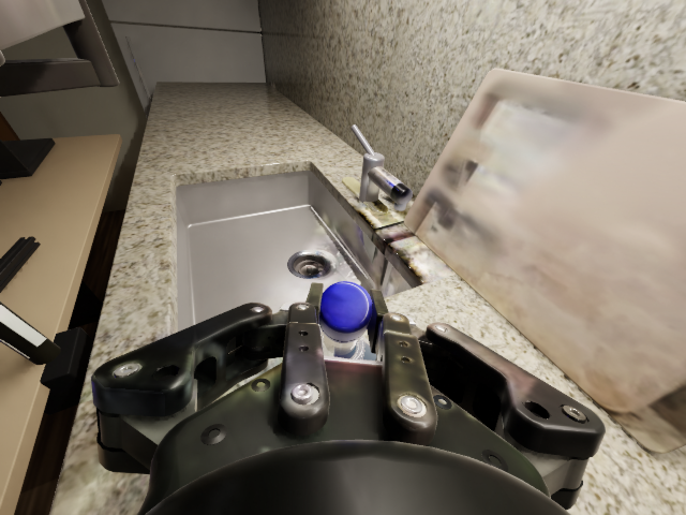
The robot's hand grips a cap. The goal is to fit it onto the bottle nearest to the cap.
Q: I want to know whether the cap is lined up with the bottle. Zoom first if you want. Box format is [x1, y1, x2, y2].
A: [290, 240, 400, 350]
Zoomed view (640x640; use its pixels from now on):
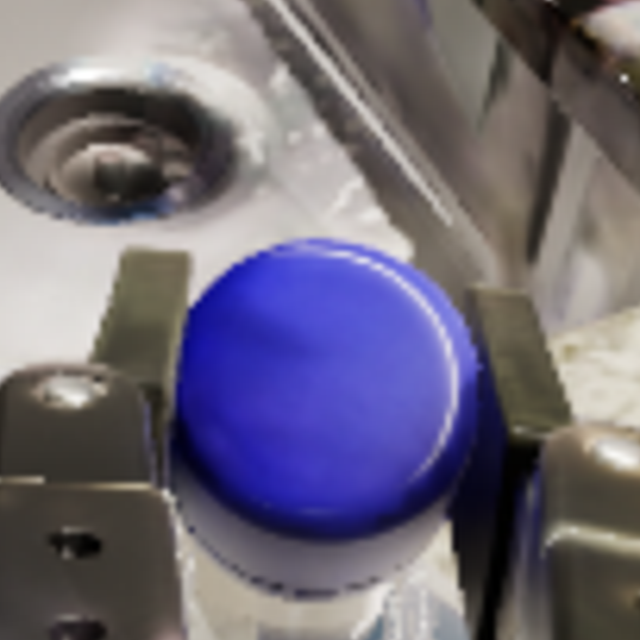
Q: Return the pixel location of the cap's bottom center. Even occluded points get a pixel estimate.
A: (311, 454)
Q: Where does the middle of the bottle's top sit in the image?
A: (299, 500)
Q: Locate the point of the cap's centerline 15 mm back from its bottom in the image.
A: (320, 404)
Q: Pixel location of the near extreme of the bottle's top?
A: (287, 607)
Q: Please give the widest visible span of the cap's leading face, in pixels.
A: 293
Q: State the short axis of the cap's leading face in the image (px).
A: 282
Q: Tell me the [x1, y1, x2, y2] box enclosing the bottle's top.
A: [180, 404, 417, 608]
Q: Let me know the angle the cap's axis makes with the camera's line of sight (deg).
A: 19
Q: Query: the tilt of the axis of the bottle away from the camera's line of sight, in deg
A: 34
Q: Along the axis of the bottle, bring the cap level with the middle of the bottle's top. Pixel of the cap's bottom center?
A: (307, 487)
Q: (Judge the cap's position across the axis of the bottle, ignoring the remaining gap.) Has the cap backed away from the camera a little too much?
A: Yes
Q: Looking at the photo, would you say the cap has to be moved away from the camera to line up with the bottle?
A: No
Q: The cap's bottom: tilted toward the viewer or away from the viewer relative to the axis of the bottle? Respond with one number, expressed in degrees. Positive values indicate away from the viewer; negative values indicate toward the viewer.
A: +17
